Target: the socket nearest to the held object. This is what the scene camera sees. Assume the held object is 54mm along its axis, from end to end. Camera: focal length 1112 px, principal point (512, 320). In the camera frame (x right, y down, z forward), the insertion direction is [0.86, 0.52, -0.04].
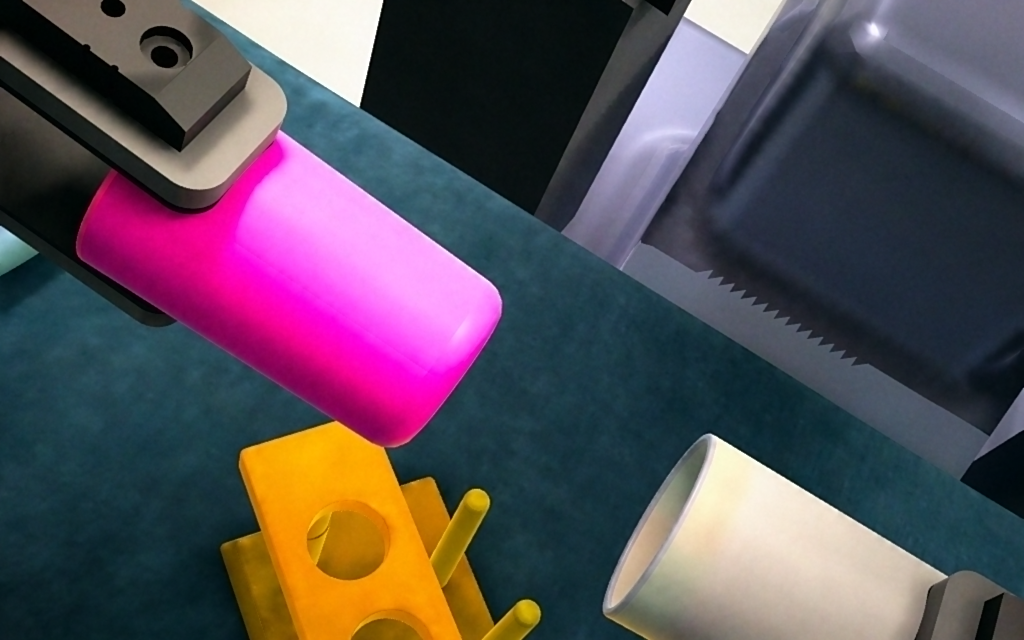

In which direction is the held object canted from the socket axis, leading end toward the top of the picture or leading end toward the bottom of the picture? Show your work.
Leading end at (455, 378)
30 mm back along its center line: (292, 259)
If it were straight, that would be at (286, 276)
The difference has a component of 16.5 px toward the top of the picture
At about 6.68 px/mm, that's 16.5 / 6.68 = 2.5 mm
Its back end leans asin(2.5 / 30) = 5° that way, so its leading end points toward the bottom of the picture
=> down

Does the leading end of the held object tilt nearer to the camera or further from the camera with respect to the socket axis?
further

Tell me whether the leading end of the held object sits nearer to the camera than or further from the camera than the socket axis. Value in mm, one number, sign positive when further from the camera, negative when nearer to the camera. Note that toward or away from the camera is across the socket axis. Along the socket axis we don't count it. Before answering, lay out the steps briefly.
Leading end at (455, 378), socket at (656, 522)
Gap along the axis ≈ 40.9 mm
Pushed straight in, it lands at (689, 521)
Its miss has a component of 28.2 px nearer to the camera
Scale that way ≈ 1.07 px/mm
Offset = 28.2 / 1.07 = 26.4 mm
=> -26.4

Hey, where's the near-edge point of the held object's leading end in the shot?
(460, 382)

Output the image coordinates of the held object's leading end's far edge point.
(450, 375)

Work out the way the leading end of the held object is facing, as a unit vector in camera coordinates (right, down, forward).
[0.80, 0.59, 0.08]

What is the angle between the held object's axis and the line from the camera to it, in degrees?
86°
